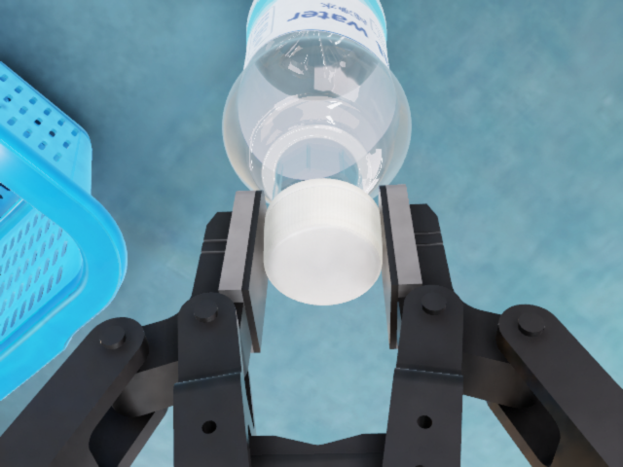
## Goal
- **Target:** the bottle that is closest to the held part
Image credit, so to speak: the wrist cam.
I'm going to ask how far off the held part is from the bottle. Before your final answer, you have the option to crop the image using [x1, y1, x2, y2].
[240, 70, 450, 280]
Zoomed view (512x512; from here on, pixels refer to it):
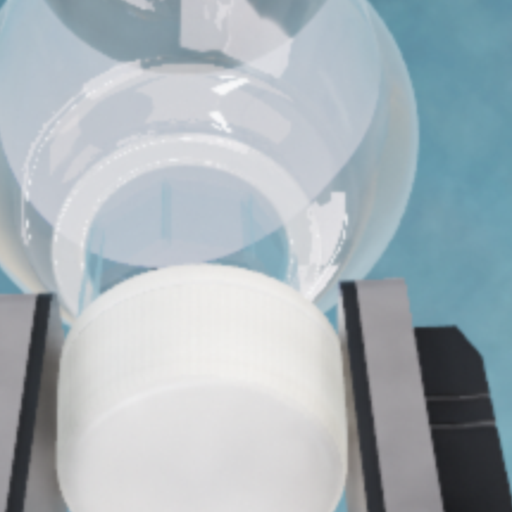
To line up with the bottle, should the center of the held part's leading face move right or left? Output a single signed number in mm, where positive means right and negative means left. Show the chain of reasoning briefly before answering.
Leading end at [202, 373], bottle at [187, 337]
Gap along the axis ≈ 3.2 mm
Pushed straight on, it lands at [202, 357]
Its miss has a component of 13.9 px right
Scale that way ≈ 9.15 px/mm
Offset = 13.9 / 9.15 = 1.5 mm
So: -1.5
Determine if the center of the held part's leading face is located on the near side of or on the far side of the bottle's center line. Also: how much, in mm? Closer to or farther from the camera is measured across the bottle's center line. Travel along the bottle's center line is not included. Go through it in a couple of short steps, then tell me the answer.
Leading end at [202, 373], bottle at [187, 337]
Gap along the axis ≈ 3.2 mm
Pushed straight on, it lands at [202, 357]
Its miss has a component of 19.9 px to the far side
Scale that way ≈ 7.62 px/mm
Offset = 19.9 / 7.62 = 2.6 mm
So: Far side, 2.6 mm
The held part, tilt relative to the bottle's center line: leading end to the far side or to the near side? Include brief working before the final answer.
Leading end at [202, 373]
10 mm back along its center line: [201, 437]
If it were straight, that would be at [203, 428]
The difference has a component of 10.0 px to the far side
At about 7.76 px/mm, that's 10.0 / 7.76 = 1.3 mm
Its rear end leans asin(1.3 / 10) = 7° that way, so its leading end points to the near side
So: Near side
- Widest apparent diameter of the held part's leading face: 285 px
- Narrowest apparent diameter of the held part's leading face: 212 px
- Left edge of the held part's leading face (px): [60, 373]
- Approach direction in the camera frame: [0.00, -0.57, 0.82]
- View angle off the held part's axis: 42°
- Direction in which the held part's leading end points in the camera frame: [0.02, -0.68, 0.74]
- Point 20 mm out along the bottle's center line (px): [188, 447]
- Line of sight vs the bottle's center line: 33°
